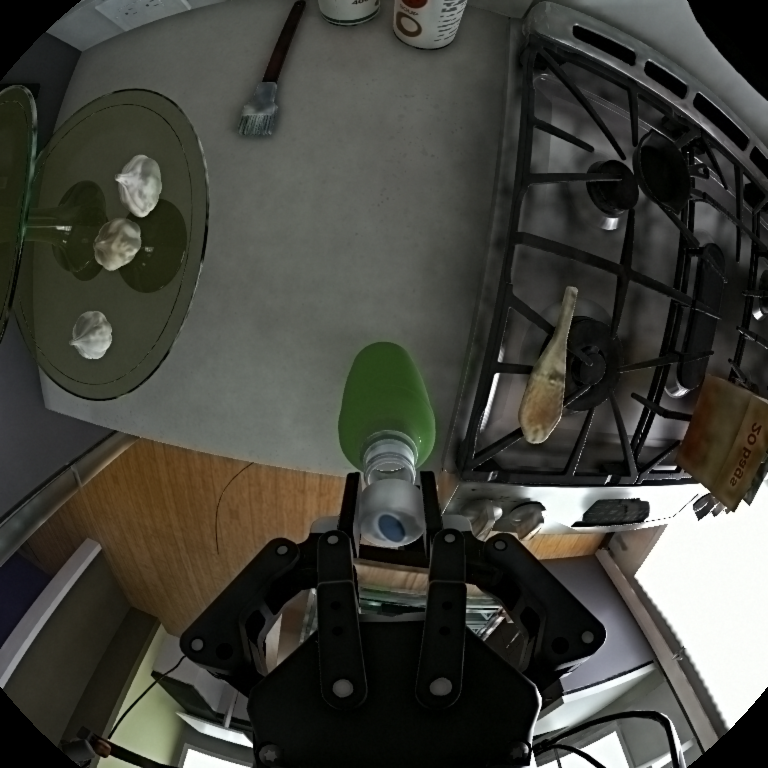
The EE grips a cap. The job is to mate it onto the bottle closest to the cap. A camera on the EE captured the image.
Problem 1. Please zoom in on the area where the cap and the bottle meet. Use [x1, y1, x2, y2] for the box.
[330, 430, 440, 540]
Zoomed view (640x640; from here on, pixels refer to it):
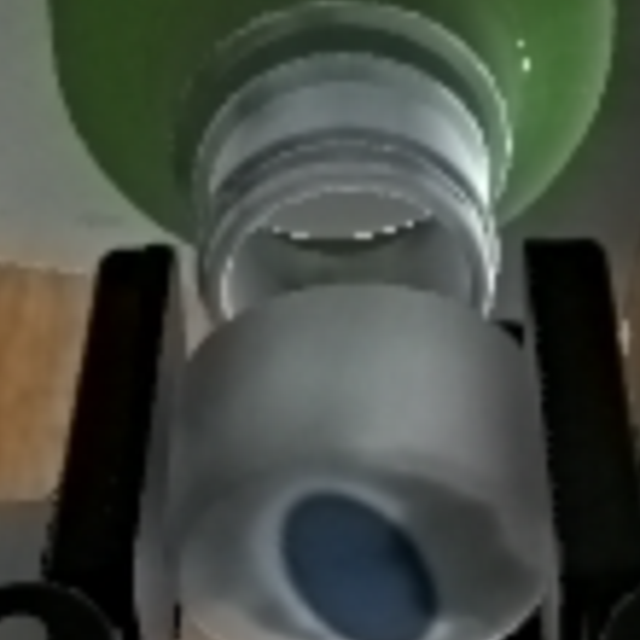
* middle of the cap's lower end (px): (358, 415)
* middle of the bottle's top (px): (348, 295)
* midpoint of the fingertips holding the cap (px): (357, 325)
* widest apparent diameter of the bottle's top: 290 px
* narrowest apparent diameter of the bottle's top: 233 px
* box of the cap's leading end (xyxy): [172, 281, 542, 531]
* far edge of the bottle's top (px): (353, 408)
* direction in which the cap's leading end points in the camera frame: [0.01, -0.45, 0.89]
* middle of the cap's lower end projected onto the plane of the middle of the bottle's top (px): (352, 288)
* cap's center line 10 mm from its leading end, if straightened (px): (361, 494)
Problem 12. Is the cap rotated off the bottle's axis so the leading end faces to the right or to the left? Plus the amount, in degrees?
1 degree right
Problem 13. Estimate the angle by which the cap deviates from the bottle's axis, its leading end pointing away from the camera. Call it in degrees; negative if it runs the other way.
-8
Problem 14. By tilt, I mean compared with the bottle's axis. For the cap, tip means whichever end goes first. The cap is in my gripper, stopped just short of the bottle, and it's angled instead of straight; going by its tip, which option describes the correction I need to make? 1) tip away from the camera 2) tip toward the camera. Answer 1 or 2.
1
